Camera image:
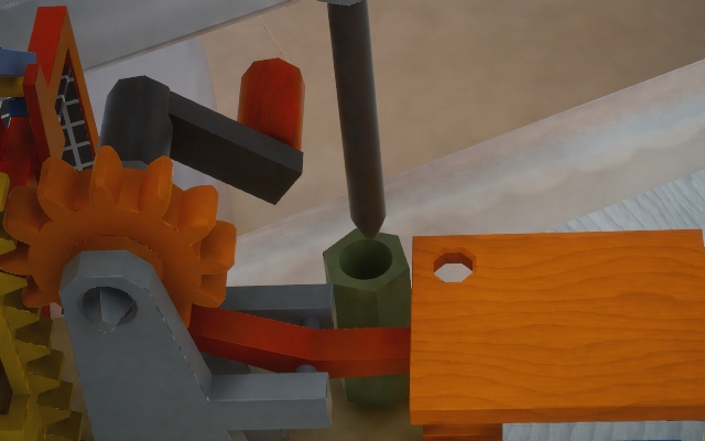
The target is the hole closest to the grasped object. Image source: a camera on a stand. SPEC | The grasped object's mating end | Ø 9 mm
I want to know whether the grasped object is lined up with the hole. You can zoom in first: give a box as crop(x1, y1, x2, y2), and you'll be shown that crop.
crop(250, 140, 490, 380)
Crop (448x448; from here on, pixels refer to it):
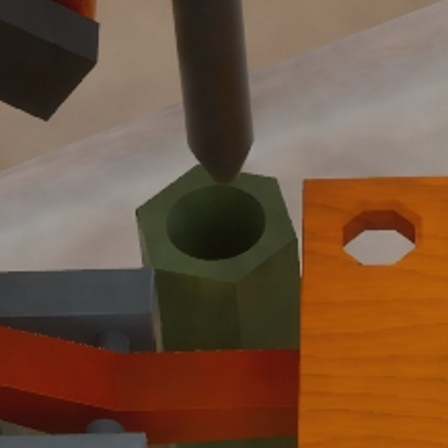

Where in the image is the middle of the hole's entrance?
x=215, y=222

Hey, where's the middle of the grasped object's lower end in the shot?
x=224, y=173

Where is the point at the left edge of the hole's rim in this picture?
x=165, y=227

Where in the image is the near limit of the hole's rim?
x=219, y=260

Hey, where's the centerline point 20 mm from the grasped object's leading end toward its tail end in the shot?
x=213, y=68

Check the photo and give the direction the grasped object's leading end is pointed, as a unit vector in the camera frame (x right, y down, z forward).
[0.07, 0.69, 0.72]

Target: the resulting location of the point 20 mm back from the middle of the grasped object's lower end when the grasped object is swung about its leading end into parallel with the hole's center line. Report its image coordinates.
x=213, y=68

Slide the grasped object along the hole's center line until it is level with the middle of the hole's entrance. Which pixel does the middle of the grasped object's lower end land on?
x=231, y=244

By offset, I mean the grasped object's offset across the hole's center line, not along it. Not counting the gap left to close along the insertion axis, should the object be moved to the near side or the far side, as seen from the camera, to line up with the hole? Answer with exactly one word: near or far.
far

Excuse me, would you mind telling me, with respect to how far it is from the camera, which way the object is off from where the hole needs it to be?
Too near the camera

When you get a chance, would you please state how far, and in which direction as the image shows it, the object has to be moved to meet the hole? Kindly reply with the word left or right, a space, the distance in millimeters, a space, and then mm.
left 1.8 mm

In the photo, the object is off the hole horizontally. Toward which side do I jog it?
The left side

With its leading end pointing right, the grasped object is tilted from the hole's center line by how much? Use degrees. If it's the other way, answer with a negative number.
0
